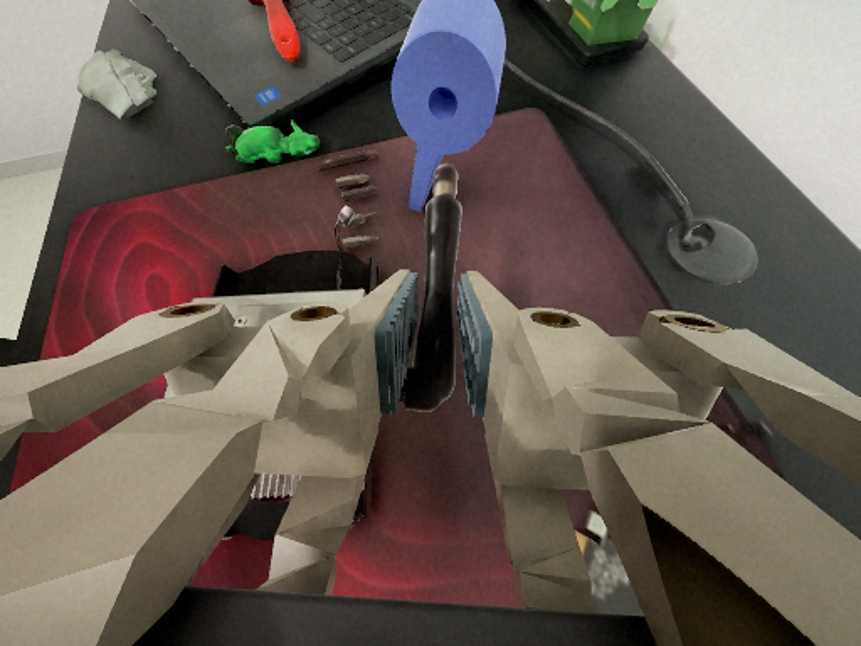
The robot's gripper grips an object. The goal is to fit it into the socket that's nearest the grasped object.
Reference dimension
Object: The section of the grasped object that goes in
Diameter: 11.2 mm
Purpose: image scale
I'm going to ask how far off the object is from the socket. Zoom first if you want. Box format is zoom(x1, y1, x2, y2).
zoom(330, 80, 560, 310)
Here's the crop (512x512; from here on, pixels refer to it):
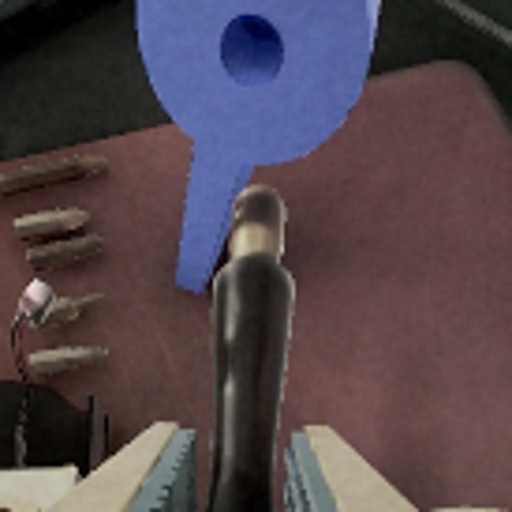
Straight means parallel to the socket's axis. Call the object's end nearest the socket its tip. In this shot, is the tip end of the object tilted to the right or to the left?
It's tilted to the left.
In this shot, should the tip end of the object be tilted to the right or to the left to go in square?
It should be tilted to the right.
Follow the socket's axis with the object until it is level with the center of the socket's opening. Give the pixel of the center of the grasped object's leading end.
[283, 101]
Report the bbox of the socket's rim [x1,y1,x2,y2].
[219, 13, 283, 88]
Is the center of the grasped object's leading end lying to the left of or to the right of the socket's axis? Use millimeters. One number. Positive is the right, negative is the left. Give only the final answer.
10
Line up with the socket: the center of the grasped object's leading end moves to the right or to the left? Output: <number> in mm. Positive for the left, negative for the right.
10
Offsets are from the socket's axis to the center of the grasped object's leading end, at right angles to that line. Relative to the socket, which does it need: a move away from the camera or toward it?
toward
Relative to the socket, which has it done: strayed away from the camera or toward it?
away
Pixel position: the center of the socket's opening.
[251, 53]
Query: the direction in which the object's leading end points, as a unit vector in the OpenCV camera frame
[0.08, -0.93, 0.35]
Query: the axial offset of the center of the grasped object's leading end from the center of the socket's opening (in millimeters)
32 mm
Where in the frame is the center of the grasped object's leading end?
[259, 203]
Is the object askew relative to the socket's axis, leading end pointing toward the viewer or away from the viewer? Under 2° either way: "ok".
away
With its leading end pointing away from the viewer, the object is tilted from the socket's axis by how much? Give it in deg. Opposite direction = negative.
3
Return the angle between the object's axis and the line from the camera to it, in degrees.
39°
